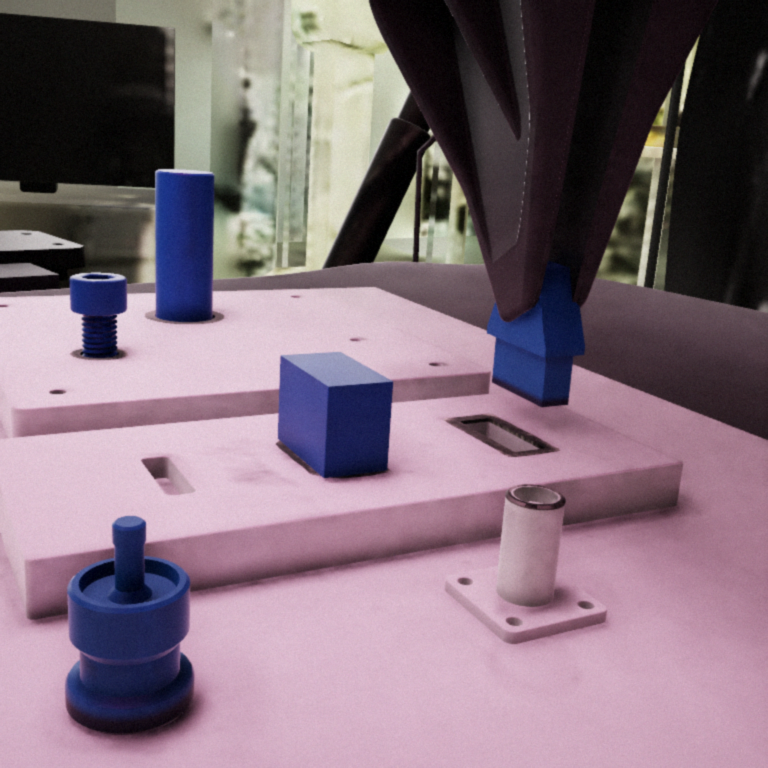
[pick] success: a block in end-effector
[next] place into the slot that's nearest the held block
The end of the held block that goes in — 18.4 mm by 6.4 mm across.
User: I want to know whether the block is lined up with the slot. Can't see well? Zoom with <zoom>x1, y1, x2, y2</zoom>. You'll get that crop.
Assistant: <zoom>440, 260, 710, 530</zoom>
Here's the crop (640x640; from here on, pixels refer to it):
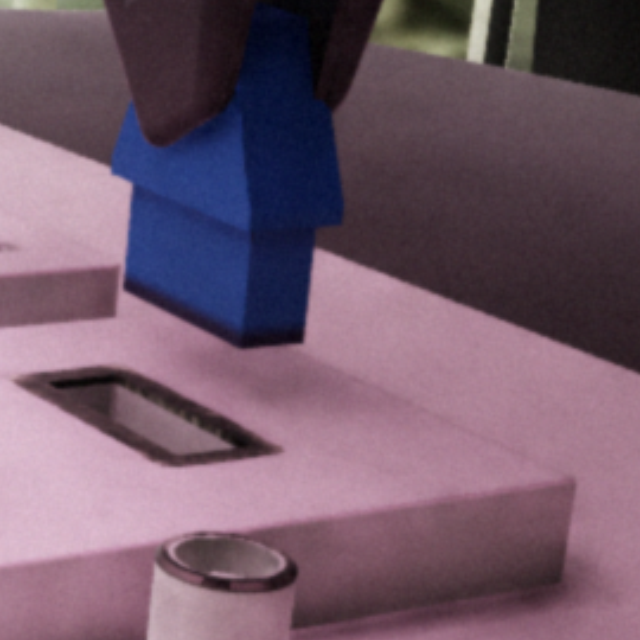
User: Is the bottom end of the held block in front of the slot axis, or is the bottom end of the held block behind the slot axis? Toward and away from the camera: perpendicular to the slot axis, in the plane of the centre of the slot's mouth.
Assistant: Behind
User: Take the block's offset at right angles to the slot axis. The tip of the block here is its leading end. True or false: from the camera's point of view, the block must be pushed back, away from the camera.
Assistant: False
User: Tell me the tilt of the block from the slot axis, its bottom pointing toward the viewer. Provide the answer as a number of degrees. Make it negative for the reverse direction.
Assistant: 0
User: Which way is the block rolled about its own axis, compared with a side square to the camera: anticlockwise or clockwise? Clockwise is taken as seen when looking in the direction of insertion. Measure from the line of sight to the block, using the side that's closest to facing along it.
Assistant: Anticlockwise
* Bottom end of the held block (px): (210, 315)
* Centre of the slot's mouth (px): (144, 412)
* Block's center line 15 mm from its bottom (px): (227, 145)
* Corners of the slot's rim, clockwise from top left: (43, 381), (116, 374), (252, 446), (176, 456)
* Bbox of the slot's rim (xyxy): [43, 374, 252, 456]
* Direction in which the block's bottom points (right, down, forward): [-0.05, 0.96, 0.27]
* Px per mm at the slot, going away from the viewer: 3.7
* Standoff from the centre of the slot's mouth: 5.6 mm
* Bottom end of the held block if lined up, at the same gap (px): (151, 347)
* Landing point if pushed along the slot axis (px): (203, 377)
